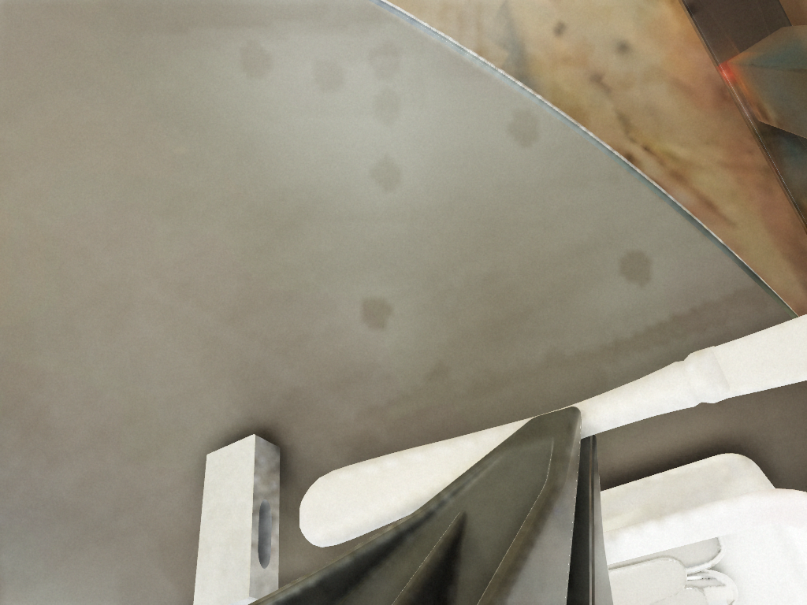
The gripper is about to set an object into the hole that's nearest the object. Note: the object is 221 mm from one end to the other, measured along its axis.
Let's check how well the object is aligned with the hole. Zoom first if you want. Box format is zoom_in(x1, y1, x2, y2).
zoom_in(140, 215, 530, 605)
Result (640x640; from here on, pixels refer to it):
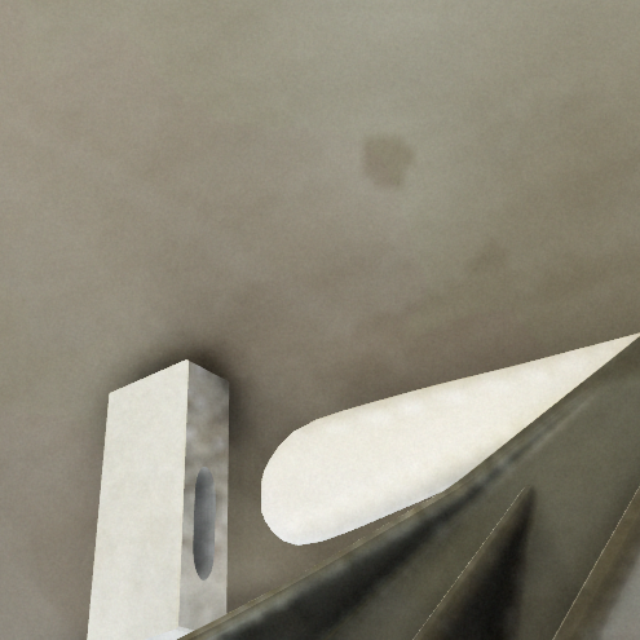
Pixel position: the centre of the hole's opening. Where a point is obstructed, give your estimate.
[204, 521]
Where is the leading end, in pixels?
[263, 498]
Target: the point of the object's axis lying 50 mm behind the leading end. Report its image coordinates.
[509, 410]
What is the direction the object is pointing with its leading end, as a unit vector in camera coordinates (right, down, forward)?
[-0.83, 0.40, 0.38]
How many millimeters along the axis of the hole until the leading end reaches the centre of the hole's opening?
22.0 mm
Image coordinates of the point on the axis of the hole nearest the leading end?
[296, 488]
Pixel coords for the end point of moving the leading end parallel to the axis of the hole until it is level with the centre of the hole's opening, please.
[167, 533]
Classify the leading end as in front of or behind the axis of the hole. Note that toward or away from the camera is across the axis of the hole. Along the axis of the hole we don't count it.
In front
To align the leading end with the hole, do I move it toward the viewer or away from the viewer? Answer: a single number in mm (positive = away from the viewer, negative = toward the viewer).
10.9
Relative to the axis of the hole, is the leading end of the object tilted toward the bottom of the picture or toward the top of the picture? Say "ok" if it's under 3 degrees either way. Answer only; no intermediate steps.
ok
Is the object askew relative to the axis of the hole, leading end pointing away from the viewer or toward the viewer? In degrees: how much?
Away, 2 degrees
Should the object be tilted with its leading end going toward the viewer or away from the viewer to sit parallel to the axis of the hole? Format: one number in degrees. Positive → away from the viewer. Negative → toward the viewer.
-2
